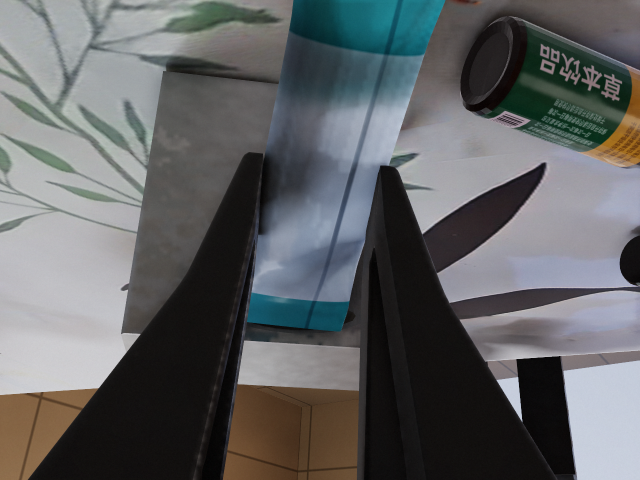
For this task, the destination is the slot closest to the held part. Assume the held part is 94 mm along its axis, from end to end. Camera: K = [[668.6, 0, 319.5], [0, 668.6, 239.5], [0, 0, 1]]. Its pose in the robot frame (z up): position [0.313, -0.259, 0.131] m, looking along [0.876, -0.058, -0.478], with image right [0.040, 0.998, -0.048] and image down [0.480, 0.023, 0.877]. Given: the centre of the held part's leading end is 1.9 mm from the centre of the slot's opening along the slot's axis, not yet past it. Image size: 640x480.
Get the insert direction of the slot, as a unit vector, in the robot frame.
[0.98, -0.20, 0.00]
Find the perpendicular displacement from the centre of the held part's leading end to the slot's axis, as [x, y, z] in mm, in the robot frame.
[0.2, 1.1, -3.9]
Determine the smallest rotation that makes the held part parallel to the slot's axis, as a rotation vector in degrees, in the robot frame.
[4, 21, 2]
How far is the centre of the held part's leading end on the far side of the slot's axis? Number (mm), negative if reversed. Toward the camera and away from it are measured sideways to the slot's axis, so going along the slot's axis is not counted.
-4
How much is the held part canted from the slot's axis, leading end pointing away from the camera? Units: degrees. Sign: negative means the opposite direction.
-21
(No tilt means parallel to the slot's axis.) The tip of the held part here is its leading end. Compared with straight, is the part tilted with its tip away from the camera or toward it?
It's tilted with its tip toward the camera.
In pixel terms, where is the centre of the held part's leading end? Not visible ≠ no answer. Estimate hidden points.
(286, 325)
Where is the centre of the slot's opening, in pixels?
(291, 312)
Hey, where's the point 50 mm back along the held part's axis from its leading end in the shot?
(332, 144)
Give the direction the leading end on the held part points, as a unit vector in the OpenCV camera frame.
[-0.20, 0.74, 0.64]
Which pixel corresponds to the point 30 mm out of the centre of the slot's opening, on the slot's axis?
(310, 256)
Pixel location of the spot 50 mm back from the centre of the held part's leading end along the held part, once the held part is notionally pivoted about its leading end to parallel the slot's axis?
(320, 218)
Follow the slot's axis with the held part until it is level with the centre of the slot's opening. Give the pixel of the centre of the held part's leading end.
(285, 328)
